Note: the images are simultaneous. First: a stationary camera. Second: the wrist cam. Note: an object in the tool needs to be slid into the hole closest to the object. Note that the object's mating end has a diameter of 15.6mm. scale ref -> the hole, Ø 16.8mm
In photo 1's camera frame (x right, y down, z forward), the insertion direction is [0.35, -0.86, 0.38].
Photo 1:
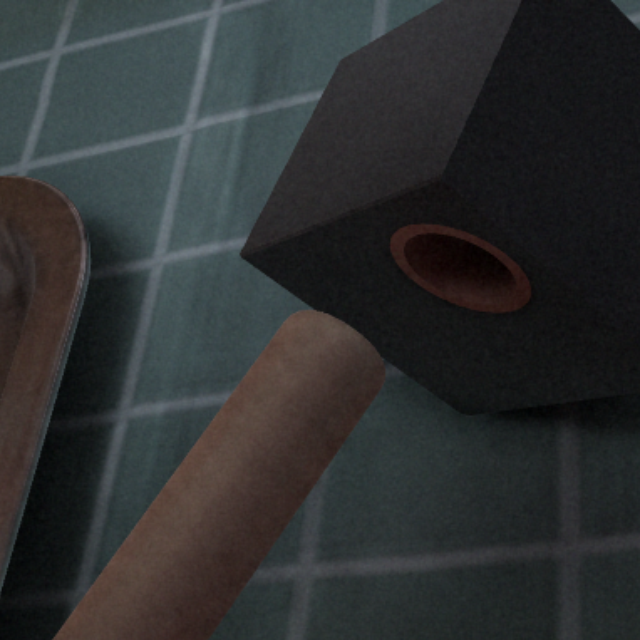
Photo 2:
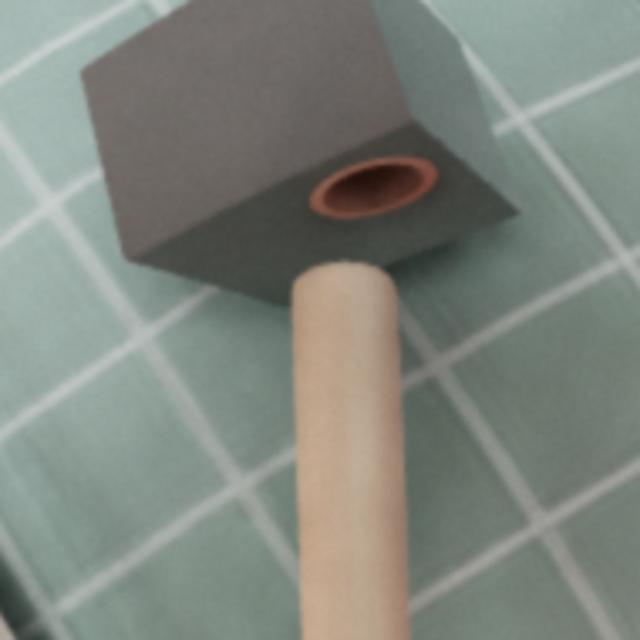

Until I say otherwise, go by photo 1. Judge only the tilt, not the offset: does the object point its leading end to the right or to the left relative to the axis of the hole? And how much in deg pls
right, 10 degrees

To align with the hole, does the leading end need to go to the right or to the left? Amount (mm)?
right, 10.4 mm

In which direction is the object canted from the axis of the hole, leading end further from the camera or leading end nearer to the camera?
nearer

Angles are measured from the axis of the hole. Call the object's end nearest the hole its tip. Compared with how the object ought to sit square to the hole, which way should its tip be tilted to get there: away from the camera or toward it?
Away from the camera
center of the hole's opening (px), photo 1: x=459, y=270
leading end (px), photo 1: x=346, y=335
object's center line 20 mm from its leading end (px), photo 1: x=260, y=457
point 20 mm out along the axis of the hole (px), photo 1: x=406, y=393
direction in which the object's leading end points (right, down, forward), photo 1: [0.53, -0.80, 0.27]
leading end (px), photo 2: x=343, y=274
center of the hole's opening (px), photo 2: x=373, y=188
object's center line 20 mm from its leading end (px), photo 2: x=348, y=398
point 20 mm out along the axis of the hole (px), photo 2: x=407, y=298
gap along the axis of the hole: 15.6 mm
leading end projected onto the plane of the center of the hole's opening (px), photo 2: x=317, y=187
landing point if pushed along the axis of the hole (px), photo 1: x=390, y=241
